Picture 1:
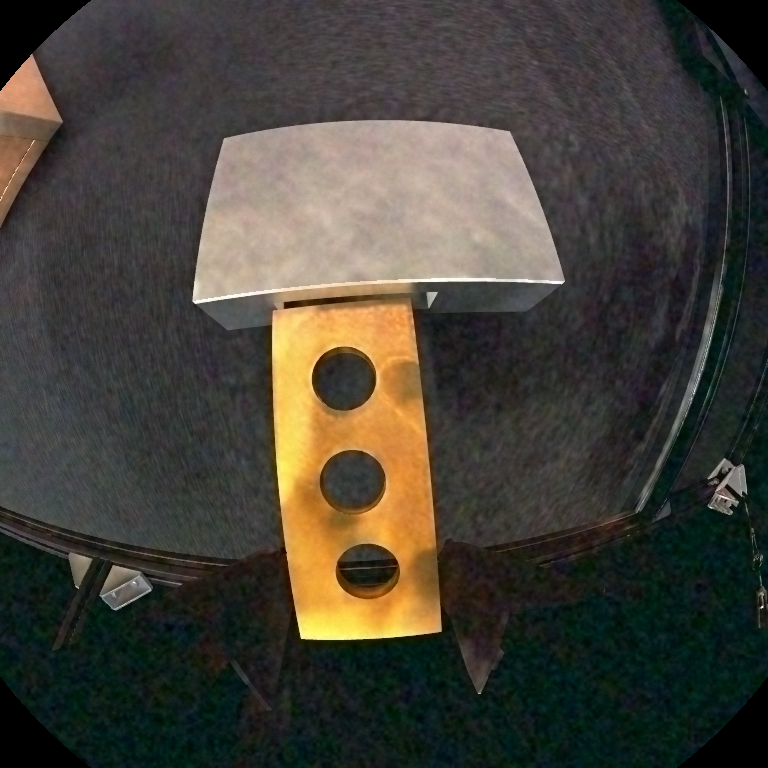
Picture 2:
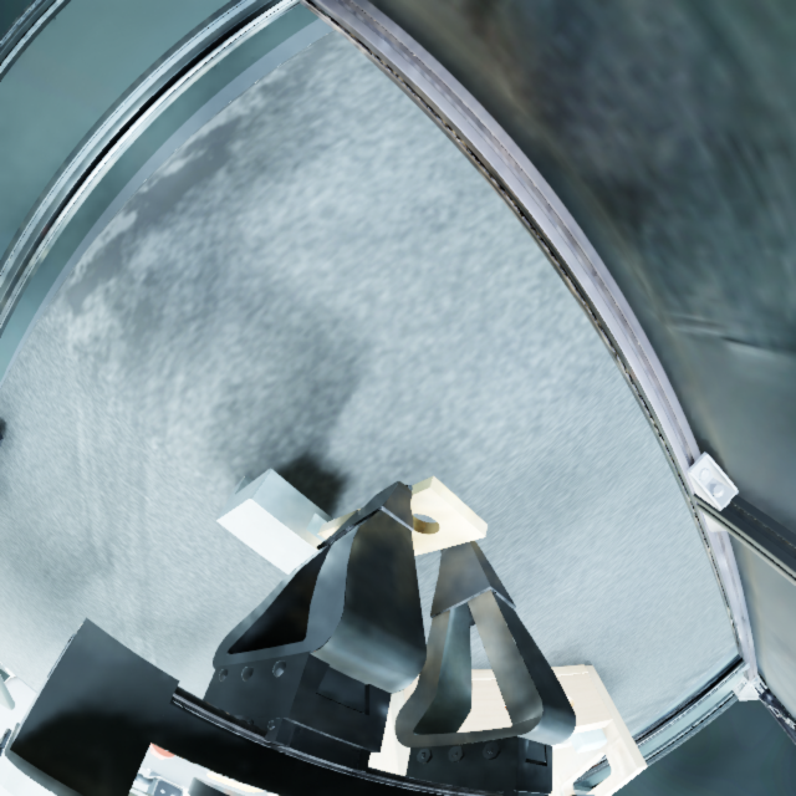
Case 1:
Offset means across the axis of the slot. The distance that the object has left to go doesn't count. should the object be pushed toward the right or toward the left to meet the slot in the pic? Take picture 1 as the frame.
toward the right
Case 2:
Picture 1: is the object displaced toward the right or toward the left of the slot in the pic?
toward the left
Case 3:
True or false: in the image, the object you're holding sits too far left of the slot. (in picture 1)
True
